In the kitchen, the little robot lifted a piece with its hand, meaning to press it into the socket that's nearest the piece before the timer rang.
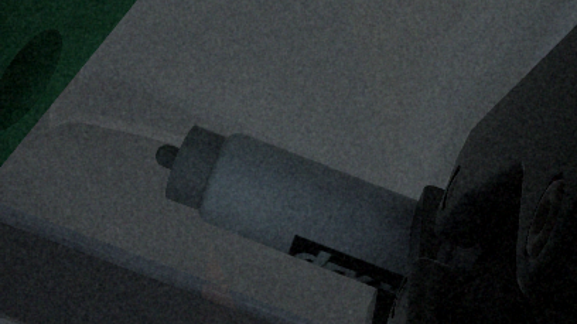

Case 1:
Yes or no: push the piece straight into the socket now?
No. Swing the piece's rear end 8° down in the image, pivoting on its leading end. Shift the piece 3 mm toward the camera. Then guide it straight in.
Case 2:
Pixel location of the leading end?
(156, 151)
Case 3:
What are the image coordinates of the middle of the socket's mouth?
(27, 79)
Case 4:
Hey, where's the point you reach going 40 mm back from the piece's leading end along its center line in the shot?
(361, 230)
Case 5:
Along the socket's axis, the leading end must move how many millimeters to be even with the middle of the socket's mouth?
26 mm
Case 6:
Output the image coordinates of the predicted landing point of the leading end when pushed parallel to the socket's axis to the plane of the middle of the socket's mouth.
(33, 83)
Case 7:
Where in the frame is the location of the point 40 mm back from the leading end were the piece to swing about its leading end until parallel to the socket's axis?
(348, 258)
